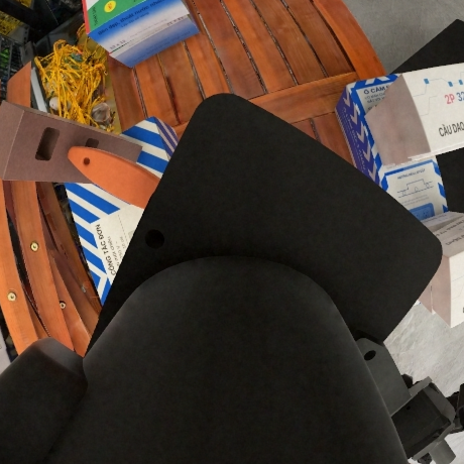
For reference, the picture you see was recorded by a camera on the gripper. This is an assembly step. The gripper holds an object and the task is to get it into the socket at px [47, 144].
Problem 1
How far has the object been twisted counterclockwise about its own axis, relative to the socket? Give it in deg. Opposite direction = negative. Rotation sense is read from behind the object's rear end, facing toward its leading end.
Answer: 3.7
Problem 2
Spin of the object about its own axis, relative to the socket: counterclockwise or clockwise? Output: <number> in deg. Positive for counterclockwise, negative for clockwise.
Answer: 3.7
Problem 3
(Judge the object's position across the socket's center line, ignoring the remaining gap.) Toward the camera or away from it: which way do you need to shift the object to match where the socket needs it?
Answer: Toward
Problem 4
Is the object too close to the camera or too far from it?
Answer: Too far
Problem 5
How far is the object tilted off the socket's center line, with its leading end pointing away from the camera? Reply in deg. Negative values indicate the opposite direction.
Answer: -14.8
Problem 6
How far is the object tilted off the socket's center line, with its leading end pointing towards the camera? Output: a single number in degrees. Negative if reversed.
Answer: 14.8
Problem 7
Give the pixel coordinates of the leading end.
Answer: (70, 151)
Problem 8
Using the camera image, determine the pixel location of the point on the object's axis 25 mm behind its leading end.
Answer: (101, 167)
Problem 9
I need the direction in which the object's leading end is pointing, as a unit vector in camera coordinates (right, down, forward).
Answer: [-0.88, -0.47, 0.02]
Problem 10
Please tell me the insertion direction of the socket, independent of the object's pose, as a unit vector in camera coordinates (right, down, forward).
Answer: [-0.83, -0.48, 0.27]
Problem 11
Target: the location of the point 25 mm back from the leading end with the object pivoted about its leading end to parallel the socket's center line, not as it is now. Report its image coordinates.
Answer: (96, 165)
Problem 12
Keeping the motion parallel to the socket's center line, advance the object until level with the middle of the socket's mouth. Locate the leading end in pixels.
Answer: (68, 149)
